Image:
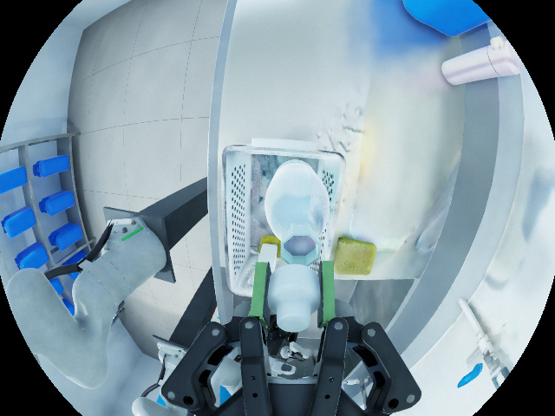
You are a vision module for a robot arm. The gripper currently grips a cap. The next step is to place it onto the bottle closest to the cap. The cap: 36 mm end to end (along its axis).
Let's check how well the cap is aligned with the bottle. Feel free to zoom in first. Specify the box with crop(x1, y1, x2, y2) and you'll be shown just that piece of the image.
crop(240, 190, 400, 350)
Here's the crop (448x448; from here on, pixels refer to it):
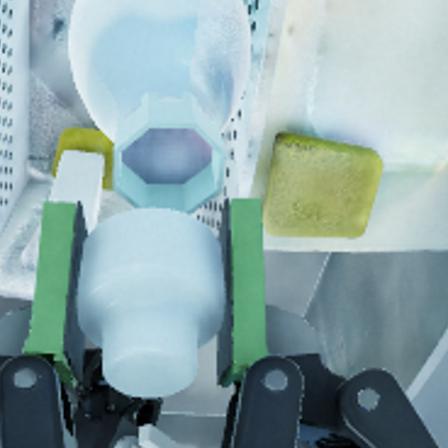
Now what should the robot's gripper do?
Tilt the cap's back end 3 deg toward the camera, pivoting on its leading end. Shift the cap 4.9 mm right and 18.9 mm toward the camera. Then slide it straight on.
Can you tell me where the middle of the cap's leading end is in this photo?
(151, 257)
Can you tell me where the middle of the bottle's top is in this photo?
(169, 172)
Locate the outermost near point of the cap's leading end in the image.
(149, 204)
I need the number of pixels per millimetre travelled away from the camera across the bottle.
3.4
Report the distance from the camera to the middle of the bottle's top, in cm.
13.6 cm
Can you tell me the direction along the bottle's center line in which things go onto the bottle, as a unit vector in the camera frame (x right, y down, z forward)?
[0.07, -0.33, 0.94]
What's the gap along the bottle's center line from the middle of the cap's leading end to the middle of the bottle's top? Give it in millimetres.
10.1 mm
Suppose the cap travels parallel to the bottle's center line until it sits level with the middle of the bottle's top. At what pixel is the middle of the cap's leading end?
(151, 233)
